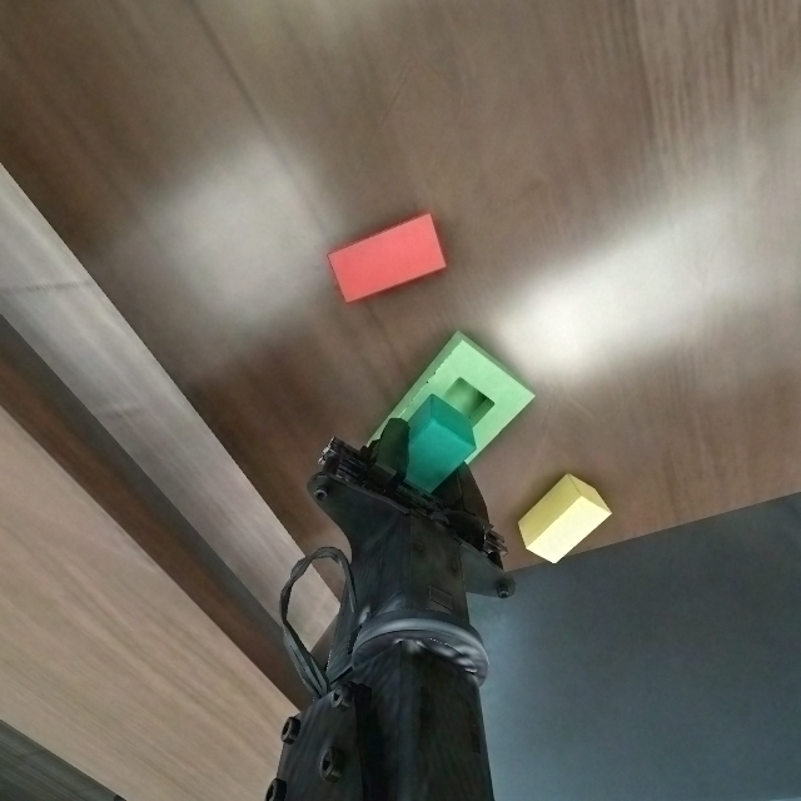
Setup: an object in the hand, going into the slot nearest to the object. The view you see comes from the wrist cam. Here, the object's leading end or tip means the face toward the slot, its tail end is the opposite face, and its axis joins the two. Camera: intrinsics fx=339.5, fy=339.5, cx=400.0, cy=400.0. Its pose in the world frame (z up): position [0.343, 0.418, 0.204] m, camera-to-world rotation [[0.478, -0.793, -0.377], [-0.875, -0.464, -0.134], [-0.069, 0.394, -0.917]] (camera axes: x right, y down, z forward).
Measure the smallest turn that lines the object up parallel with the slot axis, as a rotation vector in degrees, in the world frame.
[-2, 4, 0]
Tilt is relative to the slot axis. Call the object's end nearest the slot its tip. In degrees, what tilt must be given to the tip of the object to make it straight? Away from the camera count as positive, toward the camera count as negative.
+4°
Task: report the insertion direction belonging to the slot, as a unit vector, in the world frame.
[0.00, 0.00, -1.00]
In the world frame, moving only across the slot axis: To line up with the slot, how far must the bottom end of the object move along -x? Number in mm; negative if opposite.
-8.3
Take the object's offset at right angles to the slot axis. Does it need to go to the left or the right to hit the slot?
right
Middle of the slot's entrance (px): (446, 424)
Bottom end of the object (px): (419, 440)
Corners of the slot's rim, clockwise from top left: (459, 376), (496, 403), (435, 467), (401, 443)
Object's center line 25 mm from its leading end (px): (418, 467)
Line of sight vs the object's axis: 34°
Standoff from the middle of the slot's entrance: 22.7 mm
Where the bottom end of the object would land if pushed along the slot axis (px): (420, 423)
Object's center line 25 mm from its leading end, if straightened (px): (419, 464)
